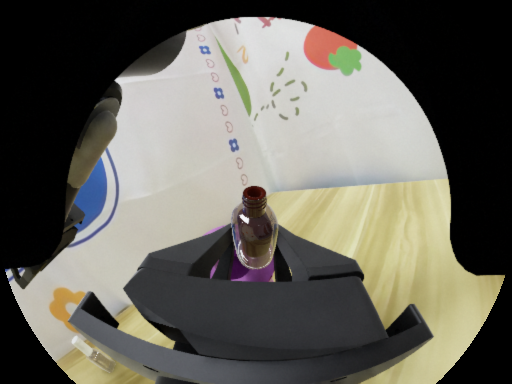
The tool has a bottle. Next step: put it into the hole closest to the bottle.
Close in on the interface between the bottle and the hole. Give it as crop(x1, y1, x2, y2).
crop(180, 180, 340, 340)
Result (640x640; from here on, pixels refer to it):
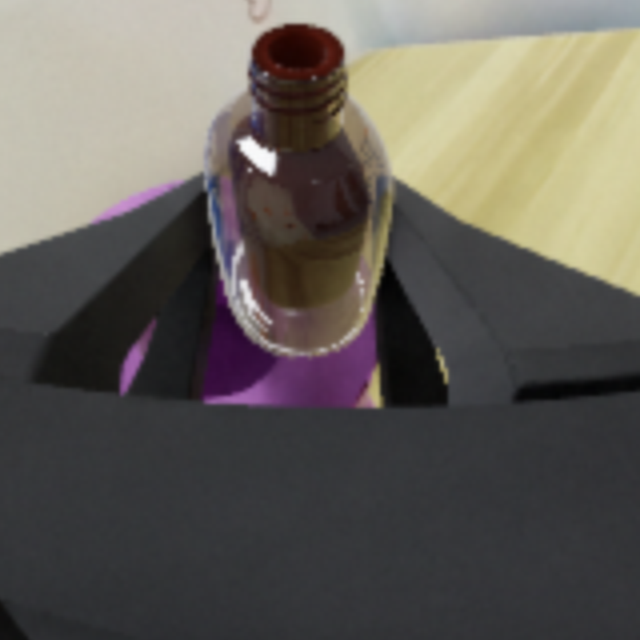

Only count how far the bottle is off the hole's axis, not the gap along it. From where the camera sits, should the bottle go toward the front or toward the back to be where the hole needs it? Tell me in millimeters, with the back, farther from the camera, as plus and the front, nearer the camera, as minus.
+2.7 mm

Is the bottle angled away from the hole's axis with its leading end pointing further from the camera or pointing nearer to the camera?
nearer

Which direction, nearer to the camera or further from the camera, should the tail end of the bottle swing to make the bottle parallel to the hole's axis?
nearer

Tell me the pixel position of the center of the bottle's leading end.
(296, 283)

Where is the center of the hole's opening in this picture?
(206, 313)

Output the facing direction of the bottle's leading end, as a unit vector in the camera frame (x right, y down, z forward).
[-0.01, 0.79, 0.61]

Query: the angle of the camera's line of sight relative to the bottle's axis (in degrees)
34 degrees

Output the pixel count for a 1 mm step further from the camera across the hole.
4.5

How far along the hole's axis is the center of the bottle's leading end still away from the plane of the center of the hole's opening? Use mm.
13.5 mm

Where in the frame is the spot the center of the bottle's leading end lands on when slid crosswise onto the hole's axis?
(198, 279)

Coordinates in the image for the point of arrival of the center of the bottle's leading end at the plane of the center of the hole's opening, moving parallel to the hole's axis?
(295, 316)

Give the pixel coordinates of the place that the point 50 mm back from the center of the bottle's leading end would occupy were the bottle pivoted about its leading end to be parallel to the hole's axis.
(297, 87)

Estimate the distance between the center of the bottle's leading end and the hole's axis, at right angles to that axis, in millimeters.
17.4 mm
